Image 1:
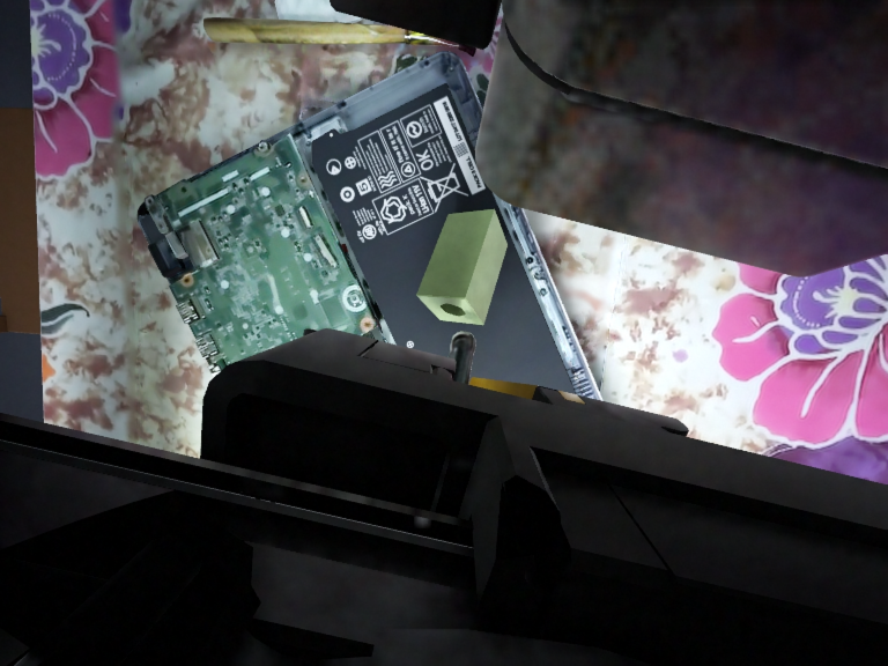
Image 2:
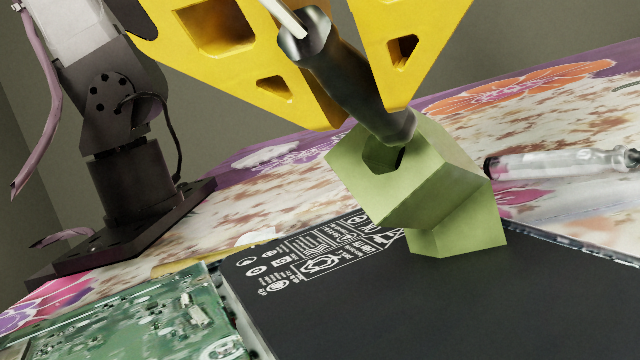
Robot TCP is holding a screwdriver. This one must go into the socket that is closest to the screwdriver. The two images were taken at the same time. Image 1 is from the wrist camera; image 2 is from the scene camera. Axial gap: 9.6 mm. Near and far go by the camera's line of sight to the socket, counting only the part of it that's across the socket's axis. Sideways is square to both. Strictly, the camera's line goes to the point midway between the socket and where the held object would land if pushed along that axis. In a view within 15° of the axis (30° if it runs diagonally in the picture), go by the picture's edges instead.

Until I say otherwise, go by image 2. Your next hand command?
Swing the screwdriver's back end 8 degrees down in the image, pivoting on its leading end. Shift the screwdriver 6.5 mm down in the image and 5.4 mm farther from the camera. Then slide it straight in.
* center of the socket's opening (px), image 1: (452, 310)
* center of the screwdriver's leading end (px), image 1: (465, 334)
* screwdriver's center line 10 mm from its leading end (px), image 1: (460, 356)
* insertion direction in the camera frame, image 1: [0.31, -0.90, 0.30]
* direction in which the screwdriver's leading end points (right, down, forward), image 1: [0.21, -0.89, 0.40]
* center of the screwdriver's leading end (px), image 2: (398, 128)
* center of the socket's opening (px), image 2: (383, 152)
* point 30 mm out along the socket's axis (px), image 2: (326, 132)
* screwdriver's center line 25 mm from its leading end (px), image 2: (361, 90)
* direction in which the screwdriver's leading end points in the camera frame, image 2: [0.40, 0.21, 0.89]
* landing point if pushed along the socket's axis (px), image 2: (412, 134)
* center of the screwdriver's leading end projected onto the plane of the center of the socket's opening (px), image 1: (471, 313)
